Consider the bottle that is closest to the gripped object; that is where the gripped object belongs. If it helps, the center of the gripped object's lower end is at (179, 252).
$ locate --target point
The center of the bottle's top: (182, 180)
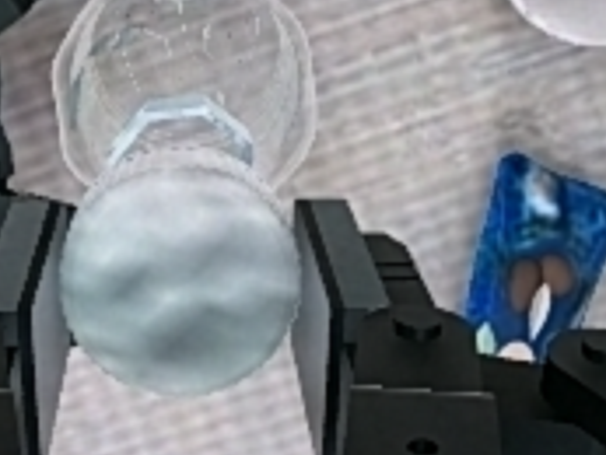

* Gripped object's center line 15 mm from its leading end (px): (180, 283)
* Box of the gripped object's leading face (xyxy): [69, 143, 290, 356]
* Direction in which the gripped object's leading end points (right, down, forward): [0.04, -0.25, 0.97]
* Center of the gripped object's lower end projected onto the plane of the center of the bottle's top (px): (182, 196)
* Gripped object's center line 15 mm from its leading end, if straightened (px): (178, 285)
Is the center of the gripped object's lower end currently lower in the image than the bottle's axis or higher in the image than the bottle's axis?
Lower
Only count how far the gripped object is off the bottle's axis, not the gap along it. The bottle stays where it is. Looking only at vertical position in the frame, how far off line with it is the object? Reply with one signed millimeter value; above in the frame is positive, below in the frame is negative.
-3 mm
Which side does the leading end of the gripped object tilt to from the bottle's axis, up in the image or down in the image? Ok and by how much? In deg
Down, 1°
